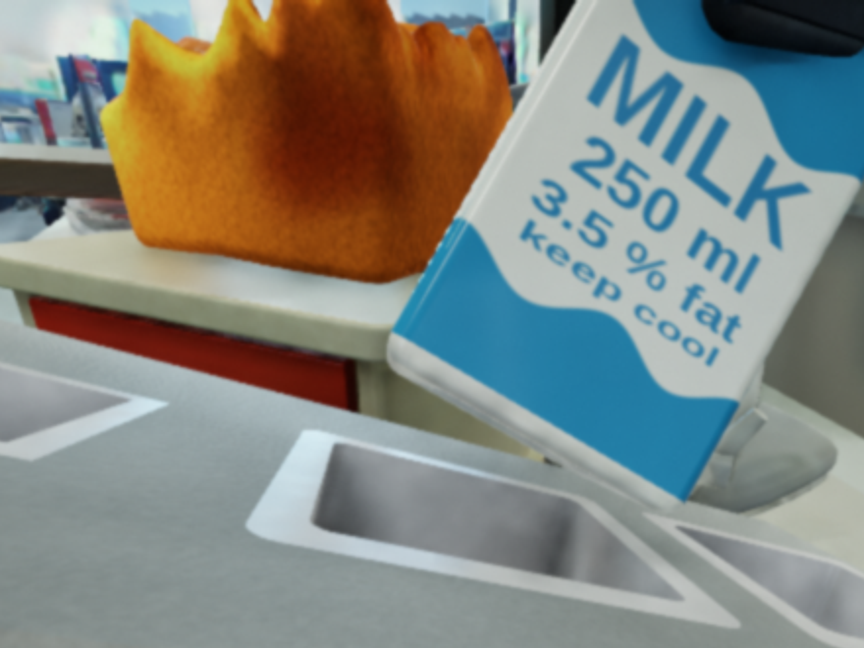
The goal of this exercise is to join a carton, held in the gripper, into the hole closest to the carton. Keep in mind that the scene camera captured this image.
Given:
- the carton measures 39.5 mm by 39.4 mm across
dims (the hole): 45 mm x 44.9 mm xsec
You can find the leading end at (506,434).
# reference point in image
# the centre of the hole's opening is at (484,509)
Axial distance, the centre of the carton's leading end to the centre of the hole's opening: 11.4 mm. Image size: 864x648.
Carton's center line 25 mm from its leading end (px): (593,279)
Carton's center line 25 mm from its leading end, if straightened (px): (560,256)
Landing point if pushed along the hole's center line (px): (483,509)
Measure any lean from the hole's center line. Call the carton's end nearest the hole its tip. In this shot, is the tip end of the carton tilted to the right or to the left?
It's tilted to the left.
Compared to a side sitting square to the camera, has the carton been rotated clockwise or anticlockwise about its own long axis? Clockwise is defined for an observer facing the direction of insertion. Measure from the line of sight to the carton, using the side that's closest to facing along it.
Anticlockwise
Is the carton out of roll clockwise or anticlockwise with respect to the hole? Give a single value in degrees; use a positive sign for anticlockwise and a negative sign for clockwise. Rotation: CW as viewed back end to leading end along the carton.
-3
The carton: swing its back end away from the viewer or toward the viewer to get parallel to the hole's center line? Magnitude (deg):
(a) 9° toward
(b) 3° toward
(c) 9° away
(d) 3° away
a
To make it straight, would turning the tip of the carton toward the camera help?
No
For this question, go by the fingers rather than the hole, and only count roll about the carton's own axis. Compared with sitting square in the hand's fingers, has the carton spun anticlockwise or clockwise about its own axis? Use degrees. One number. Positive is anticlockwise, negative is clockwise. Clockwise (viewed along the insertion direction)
-12
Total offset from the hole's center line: 0.4 mm
